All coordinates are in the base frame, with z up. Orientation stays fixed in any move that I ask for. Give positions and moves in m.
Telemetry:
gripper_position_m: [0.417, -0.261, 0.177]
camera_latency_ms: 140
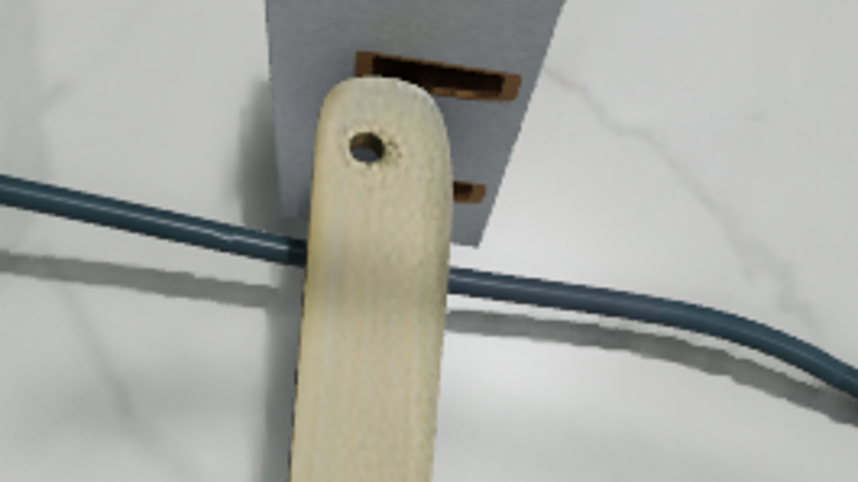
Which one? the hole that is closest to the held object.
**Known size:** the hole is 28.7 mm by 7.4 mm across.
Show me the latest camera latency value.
140 ms
